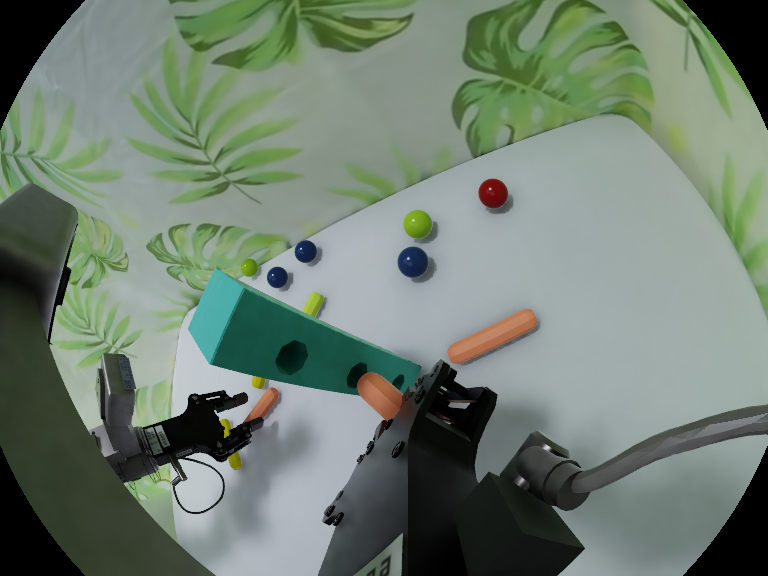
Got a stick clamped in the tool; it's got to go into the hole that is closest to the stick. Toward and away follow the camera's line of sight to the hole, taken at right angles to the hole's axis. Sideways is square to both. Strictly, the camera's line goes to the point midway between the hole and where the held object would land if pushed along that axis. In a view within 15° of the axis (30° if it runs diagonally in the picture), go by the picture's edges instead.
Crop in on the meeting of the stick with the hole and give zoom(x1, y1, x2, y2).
zoom(320, 320, 430, 430)
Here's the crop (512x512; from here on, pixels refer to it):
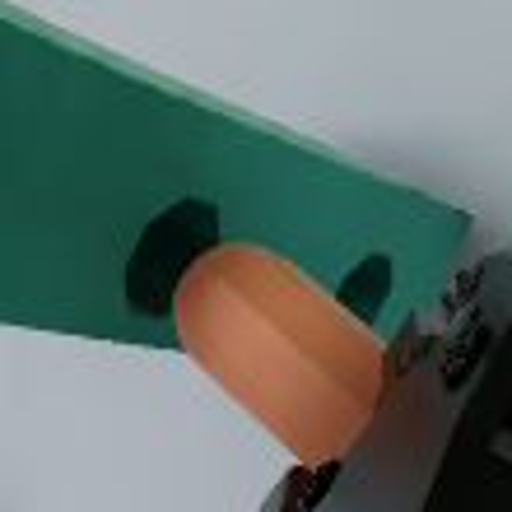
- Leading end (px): (207, 279)
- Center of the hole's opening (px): (173, 259)
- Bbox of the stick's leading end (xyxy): [167, 237, 246, 319]
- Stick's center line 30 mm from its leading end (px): (352, 409)
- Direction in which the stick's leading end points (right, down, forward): [-0.68, -0.43, 0.59]
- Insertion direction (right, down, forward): [-0.76, -0.26, 0.60]
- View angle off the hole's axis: 55.9°
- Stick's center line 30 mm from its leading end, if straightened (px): (370, 374)
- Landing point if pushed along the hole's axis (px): (167, 254)
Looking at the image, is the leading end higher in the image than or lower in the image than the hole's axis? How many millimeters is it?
Higher, 0.2 mm
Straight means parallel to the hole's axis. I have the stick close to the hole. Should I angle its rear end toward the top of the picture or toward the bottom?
Top
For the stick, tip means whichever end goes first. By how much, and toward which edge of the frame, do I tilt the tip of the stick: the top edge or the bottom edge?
10.3° toward the bottom edge
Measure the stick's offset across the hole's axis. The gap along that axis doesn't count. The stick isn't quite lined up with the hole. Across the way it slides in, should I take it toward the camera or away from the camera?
away
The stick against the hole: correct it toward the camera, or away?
away
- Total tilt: 11.1°
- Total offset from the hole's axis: 2.0 mm
